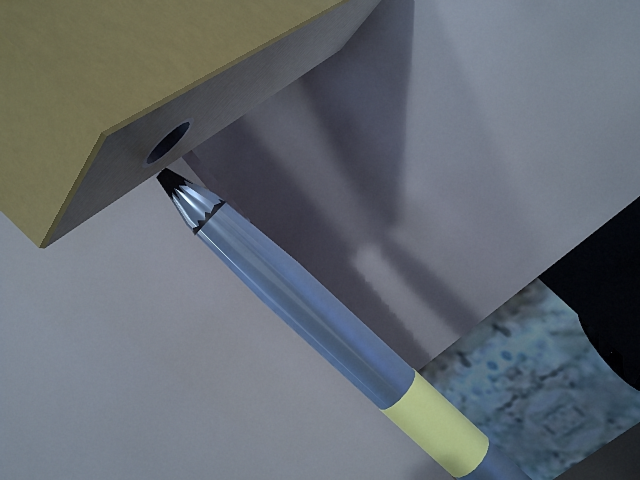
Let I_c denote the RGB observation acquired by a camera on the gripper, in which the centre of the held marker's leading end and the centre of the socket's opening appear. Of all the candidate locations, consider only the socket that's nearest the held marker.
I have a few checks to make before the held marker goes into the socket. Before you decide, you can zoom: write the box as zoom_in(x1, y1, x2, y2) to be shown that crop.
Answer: zoom_in(30, 60, 300, 330)
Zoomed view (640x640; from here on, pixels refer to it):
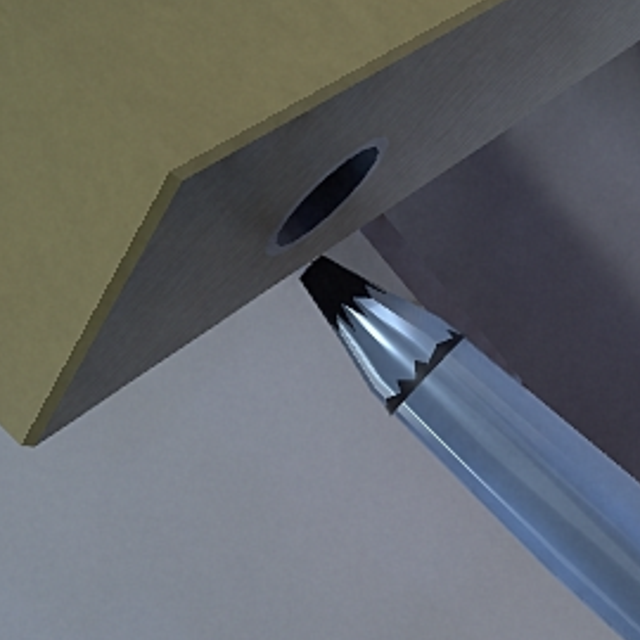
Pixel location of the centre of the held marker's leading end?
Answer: x=310, y=266
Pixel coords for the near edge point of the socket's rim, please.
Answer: x=317, y=184
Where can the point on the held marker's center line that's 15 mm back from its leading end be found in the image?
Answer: x=480, y=422
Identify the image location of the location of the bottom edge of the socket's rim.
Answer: x=276, y=246
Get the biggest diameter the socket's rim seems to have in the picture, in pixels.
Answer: 139
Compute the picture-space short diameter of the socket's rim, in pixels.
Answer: 30
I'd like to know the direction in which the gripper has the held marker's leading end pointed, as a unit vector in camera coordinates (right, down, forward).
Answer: [-0.72, -0.68, -0.12]
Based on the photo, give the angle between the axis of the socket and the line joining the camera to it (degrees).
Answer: 78
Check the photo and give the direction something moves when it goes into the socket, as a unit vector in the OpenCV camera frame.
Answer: [-0.70, -0.71, -0.05]
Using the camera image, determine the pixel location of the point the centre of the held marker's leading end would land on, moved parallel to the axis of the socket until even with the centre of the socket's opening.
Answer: x=278, y=234
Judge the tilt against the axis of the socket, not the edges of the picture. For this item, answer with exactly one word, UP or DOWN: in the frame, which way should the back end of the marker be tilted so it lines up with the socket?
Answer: DOWN
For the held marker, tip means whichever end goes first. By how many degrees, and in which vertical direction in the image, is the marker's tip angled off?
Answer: 2° down
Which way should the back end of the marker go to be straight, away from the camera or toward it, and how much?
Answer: Toward the camera, 4 degrees.
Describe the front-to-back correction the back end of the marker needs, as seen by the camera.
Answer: Leaning toward the camera
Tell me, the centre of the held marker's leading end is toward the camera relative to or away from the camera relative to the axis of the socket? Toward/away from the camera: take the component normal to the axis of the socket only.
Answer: Toward
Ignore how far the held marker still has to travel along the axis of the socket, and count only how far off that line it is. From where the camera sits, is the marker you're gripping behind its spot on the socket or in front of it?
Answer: In front
